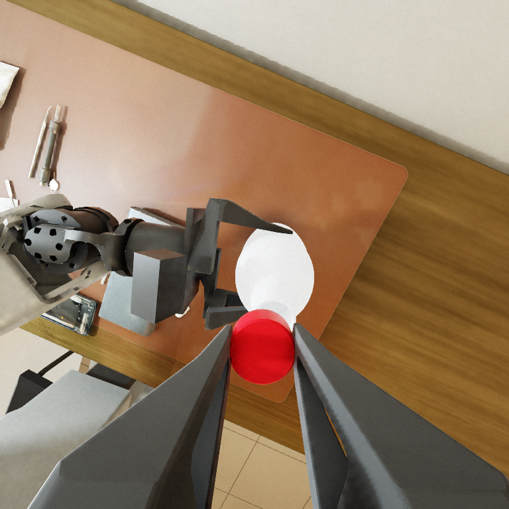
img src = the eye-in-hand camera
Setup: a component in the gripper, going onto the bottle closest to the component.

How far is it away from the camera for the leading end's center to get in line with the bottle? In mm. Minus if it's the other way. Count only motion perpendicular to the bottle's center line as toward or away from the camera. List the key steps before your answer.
Leading end at (261, 338), bottle at (274, 319)
Gap along the axis ≈ 13.9 mm
Pushed straight on, it lands at (263, 325)
Its miss has a component of 6.3 px away from the camera
Scale that way ≈ 1.62 px/mm
Offset = 6.3 / 1.62 = 3.9 mm
Answer: -3.9
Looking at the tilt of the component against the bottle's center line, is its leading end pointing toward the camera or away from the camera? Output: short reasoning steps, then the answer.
Leading end at (261, 338)
10 mm back along its center line: (262, 347)
If it were straight, that would be at (260, 350)
The difference has a component of 2.7 px toward the camera
At about 1.91 px/mm, that's 2.7 / 1.91 = 1.4 mm
Its tail end leans asin(1.4 / 10) = 8° that way, so its leading end points away from the camera
Answer: away
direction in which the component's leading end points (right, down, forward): [0.01, -0.05, 1.00]
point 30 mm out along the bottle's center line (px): (274, 351)
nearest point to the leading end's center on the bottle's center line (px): (274, 332)
